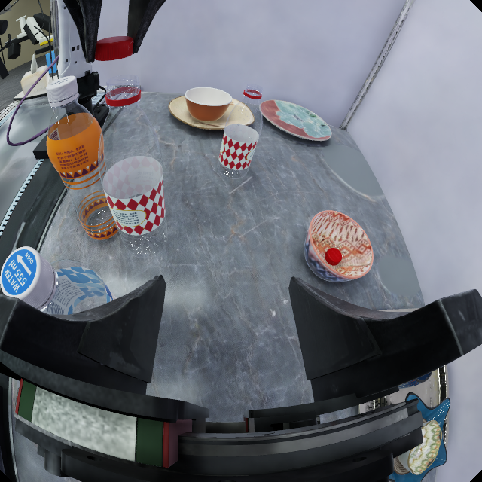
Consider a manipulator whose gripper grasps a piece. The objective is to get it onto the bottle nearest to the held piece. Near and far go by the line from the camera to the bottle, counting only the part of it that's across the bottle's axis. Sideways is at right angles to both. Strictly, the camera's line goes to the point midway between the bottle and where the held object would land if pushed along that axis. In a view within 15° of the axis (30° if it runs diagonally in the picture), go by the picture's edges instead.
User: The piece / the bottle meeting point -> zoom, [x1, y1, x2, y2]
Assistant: [50, 10, 150, 110]
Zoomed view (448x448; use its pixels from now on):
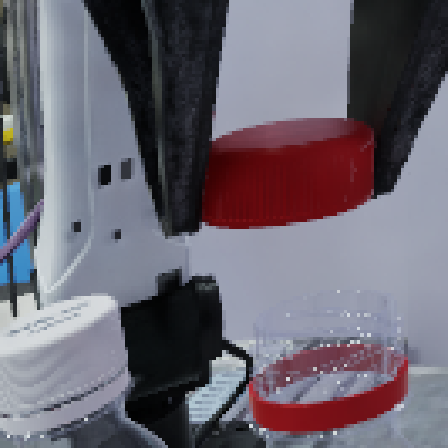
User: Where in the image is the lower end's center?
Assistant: (285, 203)
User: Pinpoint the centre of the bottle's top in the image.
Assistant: (324, 309)
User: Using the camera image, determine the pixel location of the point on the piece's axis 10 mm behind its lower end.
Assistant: (287, 147)
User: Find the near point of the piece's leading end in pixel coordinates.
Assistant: (284, 225)
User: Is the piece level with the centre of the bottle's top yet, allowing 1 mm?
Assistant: no
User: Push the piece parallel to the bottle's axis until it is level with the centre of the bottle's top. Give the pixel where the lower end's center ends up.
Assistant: (290, 306)
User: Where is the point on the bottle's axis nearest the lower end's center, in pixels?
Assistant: (322, 204)
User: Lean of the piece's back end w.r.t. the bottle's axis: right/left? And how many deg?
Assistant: 2° right
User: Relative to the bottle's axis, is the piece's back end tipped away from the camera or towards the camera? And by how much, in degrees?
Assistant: 3° towards
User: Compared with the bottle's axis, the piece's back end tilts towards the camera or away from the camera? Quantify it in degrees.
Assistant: 3° towards
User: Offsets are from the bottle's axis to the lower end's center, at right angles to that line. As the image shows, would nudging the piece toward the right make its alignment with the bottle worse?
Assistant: No
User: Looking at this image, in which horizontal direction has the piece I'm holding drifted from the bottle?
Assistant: To the left.
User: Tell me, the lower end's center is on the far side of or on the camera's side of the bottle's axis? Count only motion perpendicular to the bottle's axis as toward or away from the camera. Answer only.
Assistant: far side
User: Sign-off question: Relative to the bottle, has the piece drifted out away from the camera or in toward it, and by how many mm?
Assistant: Out away from the camera, 5.6 mm
